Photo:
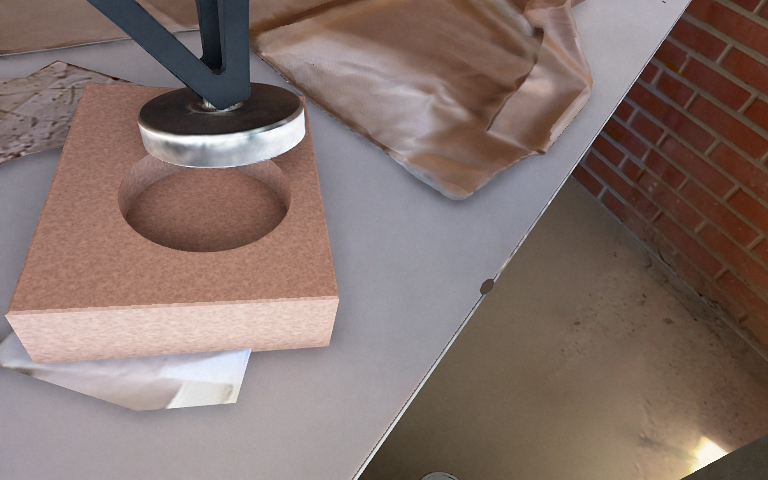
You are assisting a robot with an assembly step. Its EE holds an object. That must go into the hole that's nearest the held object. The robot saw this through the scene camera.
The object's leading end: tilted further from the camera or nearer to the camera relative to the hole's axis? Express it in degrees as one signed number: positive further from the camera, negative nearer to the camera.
-15

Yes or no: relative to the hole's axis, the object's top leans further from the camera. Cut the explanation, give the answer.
yes

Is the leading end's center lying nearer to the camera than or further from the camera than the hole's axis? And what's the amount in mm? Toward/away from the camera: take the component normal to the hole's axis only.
further, 23.7 mm

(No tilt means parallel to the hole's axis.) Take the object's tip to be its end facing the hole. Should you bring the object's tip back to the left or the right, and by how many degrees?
The left, 6°

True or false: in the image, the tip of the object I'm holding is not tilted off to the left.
True
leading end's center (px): (227, 135)
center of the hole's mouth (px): (208, 190)
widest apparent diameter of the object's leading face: 161 px
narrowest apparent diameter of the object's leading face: 59 px
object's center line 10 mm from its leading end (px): (224, 113)
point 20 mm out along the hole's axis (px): (205, 153)
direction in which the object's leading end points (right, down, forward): [-0.02, 0.83, 0.56]
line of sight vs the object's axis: 68°
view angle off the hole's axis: 48°
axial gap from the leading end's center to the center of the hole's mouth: 11.5 mm
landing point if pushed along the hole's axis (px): (228, 155)
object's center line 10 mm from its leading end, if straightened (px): (227, 116)
